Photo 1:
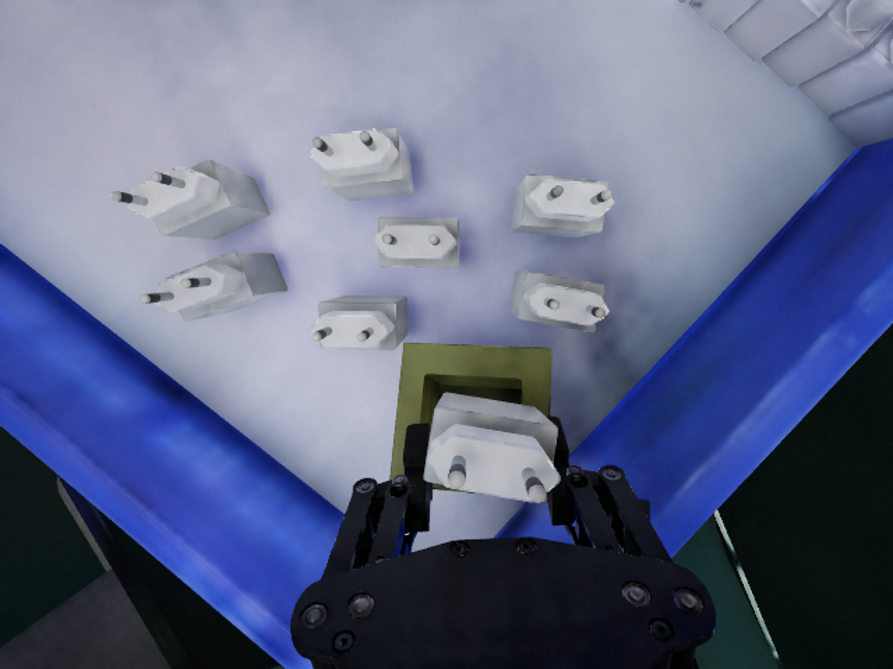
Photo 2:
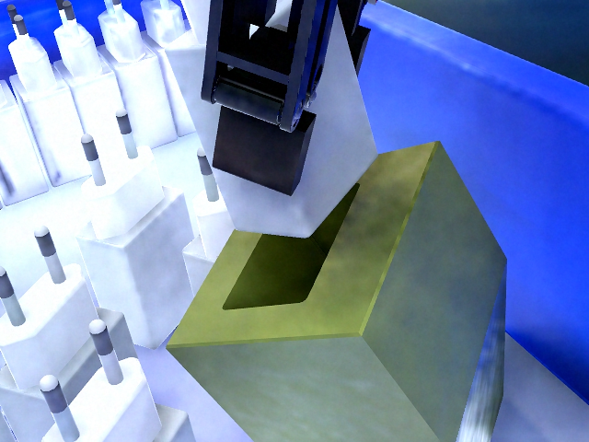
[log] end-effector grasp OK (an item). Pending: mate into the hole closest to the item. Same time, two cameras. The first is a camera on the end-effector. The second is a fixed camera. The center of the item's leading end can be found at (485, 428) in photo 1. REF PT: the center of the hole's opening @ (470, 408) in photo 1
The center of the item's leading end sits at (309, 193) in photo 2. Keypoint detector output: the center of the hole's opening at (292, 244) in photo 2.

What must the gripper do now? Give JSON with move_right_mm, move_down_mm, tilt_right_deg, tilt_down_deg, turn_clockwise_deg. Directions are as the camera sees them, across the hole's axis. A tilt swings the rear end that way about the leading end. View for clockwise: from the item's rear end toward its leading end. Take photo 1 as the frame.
{"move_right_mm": -7.3, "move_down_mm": -8.5, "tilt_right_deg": -8, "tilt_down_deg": -12, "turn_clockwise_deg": -6}
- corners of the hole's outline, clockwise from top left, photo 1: (424, 373), (522, 378), (519, 446), (418, 438)
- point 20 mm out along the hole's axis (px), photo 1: (462, 403)
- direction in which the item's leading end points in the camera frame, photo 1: [0.05, 0.03, 1.00]
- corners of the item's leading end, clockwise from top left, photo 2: (309, 153), (380, 156), (309, 240), (233, 231)
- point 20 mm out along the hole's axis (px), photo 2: (250, 188)
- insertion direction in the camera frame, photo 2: [0.52, 0.70, 0.49]
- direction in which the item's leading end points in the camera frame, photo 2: [0.28, 0.81, 0.51]
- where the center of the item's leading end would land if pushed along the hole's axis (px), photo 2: (327, 219)
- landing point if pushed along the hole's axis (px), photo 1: (488, 429)
